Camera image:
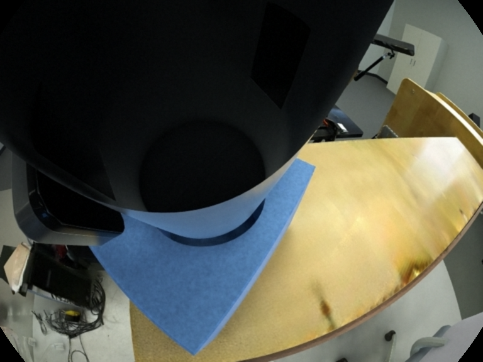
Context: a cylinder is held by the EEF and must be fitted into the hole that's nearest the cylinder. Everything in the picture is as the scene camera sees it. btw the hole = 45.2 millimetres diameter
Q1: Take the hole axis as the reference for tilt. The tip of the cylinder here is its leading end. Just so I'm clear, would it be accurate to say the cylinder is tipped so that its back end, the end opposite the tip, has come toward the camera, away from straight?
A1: Yes
